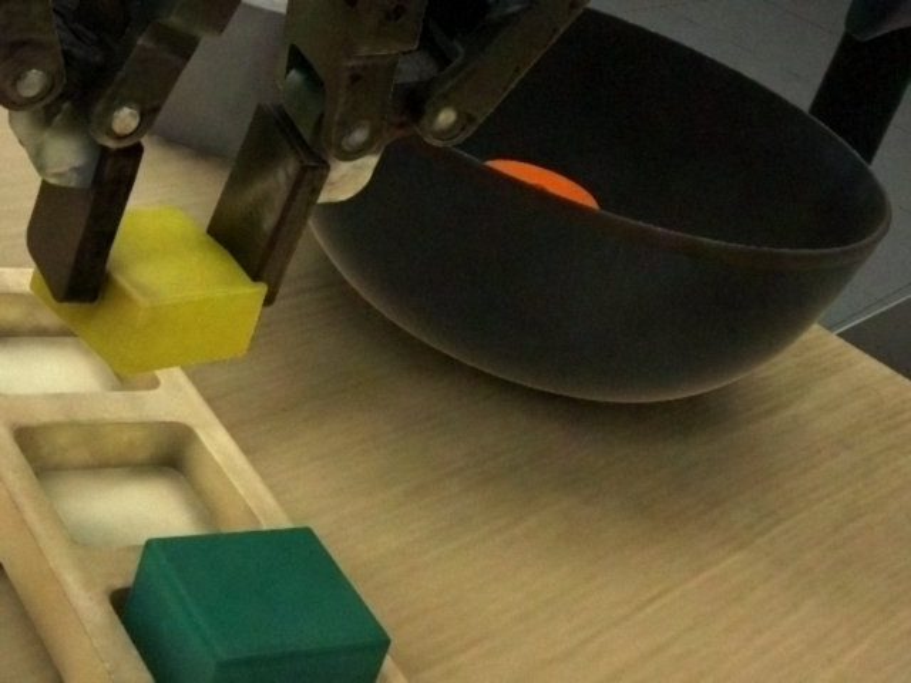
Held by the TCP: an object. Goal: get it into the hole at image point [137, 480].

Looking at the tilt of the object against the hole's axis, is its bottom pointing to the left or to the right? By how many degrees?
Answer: left, 1.3°
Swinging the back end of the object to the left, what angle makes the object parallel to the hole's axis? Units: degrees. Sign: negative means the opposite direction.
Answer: +1.3
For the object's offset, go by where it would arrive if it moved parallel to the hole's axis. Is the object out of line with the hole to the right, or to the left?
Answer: left
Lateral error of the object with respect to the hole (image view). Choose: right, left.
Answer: Left
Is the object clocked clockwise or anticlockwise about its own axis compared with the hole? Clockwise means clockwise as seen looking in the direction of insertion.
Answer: anticlockwise
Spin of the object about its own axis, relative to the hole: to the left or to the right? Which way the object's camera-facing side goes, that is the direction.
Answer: right
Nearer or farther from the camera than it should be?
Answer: farther
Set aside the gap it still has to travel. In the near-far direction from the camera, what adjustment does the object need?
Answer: Move it nearer the camera.
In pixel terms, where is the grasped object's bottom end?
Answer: (137, 323)
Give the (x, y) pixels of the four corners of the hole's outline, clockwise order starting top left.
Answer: (7, 426), (189, 420), (269, 534), (78, 549)
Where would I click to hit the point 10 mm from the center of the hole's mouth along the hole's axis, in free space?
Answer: (150, 438)
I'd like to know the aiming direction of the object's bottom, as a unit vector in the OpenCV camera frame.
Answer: [-0.34, 0.83, 0.45]
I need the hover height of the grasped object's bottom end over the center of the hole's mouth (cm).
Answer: 2.4 cm
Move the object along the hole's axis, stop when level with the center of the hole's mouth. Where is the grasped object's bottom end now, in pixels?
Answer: (110, 421)
